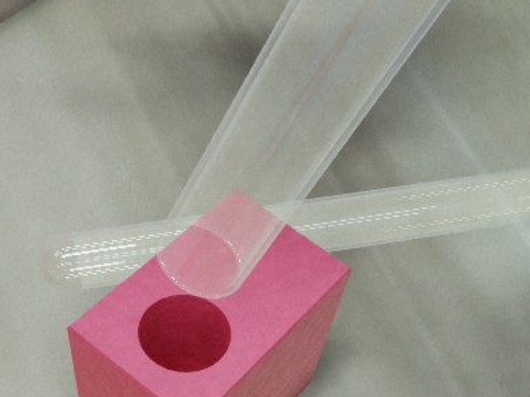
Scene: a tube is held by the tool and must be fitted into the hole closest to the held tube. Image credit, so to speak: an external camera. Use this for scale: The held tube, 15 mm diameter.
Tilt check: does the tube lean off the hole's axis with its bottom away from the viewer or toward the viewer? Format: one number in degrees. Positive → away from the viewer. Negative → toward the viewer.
-2
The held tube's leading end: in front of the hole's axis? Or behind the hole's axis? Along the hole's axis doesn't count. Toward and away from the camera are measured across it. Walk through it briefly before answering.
Bottom at (200, 259), hole at (184, 332)
Gap along the axis ≈ 18.2 mm
Pushed straight in, it lands at (194, 324)
Its miss has a component of 8.9 px away from the viewer
Scale that way ≈ 4.73 px/mm
Offset = 8.9 / 4.73 = 1.9 mm
Answer: Behind
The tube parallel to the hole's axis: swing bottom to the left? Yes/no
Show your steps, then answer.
Bottom at (200, 259)
30 mm back along its center line: (289, 120)
If it were straight, that would be at (213, 107)
The difference has a component of 77.9 px to the right
At about 7.98 px/mm, that's 77.9 / 7.98 = 9.8 mm
Its rear end leans asin(9.8 / 30) = 19° that way, so its bottom points to the left
Answer: No
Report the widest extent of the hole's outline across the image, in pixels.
93 px
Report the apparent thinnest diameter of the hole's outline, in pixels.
77 px
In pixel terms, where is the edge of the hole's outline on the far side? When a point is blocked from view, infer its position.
(188, 294)
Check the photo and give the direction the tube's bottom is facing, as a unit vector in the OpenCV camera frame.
[-0.45, 0.48, 0.75]
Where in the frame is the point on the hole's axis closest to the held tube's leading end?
(189, 268)
